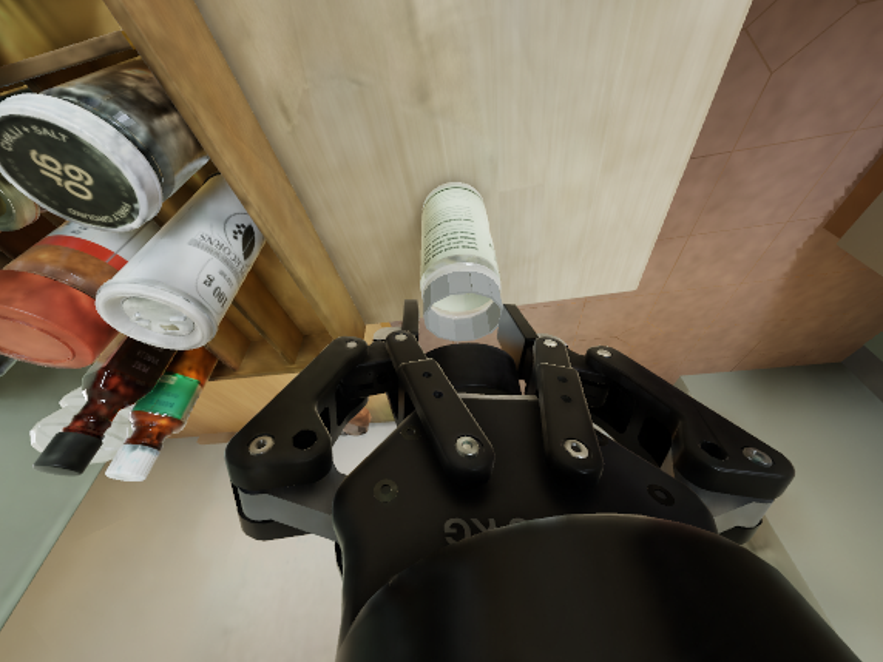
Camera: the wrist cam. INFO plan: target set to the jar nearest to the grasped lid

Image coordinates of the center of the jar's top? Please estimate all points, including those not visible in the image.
[463, 318]
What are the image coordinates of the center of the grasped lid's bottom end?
[462, 371]
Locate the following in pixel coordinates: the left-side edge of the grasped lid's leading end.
[411, 375]
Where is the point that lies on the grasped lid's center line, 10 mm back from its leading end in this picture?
[464, 391]
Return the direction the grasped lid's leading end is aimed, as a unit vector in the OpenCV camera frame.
[0.00, -0.73, 0.68]
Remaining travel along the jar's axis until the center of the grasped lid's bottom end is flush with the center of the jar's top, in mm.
31 mm
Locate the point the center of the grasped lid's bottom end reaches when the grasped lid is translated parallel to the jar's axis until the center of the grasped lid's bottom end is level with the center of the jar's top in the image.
[457, 319]
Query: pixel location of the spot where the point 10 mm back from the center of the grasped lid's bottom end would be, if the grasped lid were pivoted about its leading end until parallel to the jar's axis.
[464, 391]
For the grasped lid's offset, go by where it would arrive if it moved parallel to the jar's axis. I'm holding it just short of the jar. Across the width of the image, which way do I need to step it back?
To the right.
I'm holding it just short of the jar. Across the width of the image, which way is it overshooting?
To the left.
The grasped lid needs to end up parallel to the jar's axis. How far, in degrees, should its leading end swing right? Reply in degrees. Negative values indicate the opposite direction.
0
